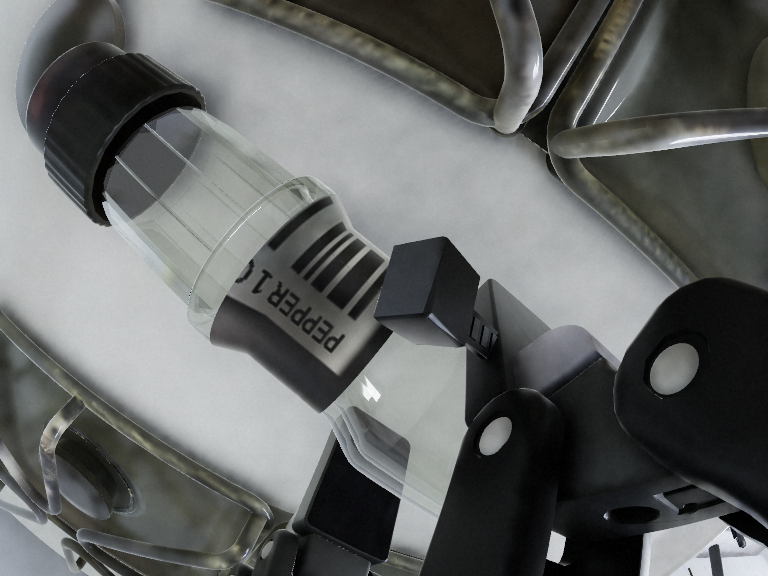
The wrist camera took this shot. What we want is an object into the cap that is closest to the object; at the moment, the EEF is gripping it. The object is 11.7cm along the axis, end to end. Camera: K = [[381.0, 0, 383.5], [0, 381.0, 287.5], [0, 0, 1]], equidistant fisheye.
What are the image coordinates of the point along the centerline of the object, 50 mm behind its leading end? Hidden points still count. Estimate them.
[304, 295]
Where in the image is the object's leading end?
[160, 169]
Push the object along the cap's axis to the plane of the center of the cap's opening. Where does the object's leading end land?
[149, 159]
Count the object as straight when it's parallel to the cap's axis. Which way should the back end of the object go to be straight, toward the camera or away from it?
Away from the camera, by 8°.
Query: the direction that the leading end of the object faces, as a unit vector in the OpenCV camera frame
[-0.78, -0.63, -0.02]
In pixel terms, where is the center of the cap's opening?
[150, 159]
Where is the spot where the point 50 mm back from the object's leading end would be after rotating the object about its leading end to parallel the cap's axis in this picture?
[312, 288]
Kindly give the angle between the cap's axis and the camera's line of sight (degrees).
59°
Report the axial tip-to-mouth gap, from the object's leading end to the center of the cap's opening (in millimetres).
5 mm
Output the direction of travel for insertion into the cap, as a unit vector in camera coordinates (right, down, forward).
[-0.79, -0.60, -0.15]
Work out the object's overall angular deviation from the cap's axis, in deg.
8°
